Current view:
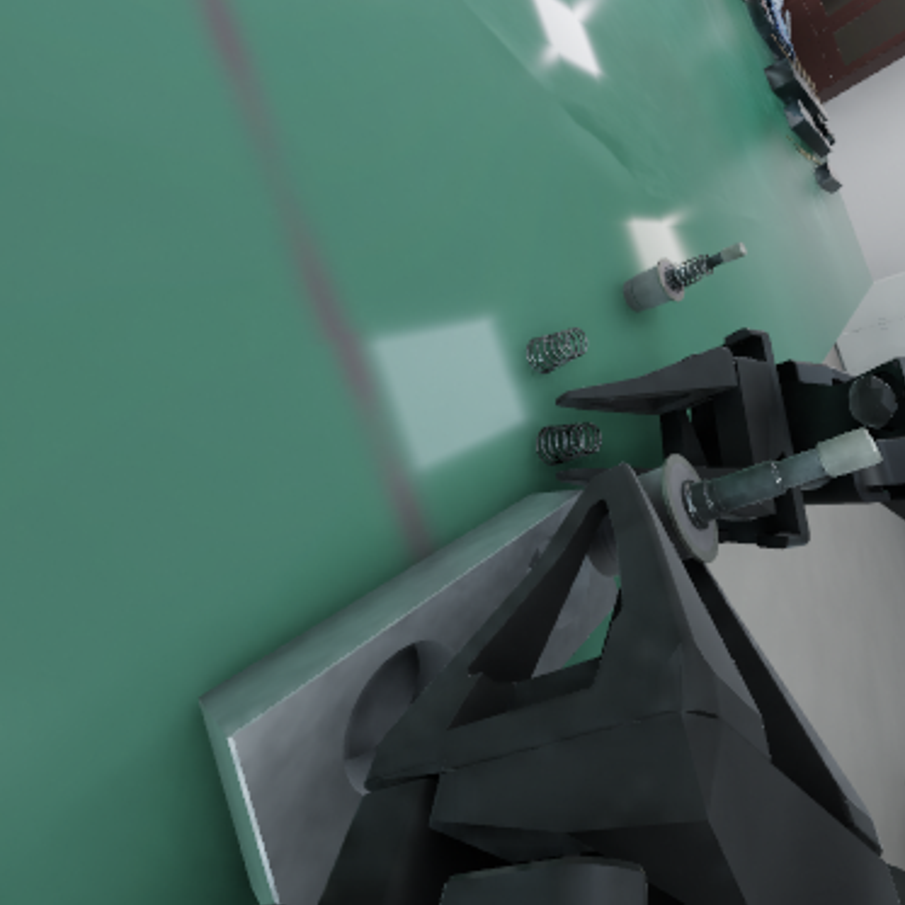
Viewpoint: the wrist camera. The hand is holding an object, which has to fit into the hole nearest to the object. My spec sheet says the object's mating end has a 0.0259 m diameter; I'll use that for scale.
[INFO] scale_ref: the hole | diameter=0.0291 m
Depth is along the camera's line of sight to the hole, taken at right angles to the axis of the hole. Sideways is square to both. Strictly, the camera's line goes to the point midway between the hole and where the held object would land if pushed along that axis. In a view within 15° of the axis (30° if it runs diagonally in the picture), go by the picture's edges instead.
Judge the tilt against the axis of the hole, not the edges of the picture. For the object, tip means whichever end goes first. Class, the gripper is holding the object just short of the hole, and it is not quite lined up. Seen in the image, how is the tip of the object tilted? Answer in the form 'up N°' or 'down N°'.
down 14.3°
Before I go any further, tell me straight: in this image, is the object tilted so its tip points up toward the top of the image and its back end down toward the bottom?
No
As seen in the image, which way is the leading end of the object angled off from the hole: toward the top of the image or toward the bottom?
bottom
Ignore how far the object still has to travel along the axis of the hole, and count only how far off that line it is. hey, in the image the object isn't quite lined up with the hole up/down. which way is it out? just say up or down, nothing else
up
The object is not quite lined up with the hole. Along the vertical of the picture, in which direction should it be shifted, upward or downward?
Downward
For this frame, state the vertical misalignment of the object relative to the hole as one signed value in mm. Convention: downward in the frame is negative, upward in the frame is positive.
+13 mm
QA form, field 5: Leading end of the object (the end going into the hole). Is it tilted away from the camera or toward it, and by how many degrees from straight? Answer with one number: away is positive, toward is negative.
-7.0°
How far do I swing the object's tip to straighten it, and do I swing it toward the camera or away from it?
7.0°, away from the camera
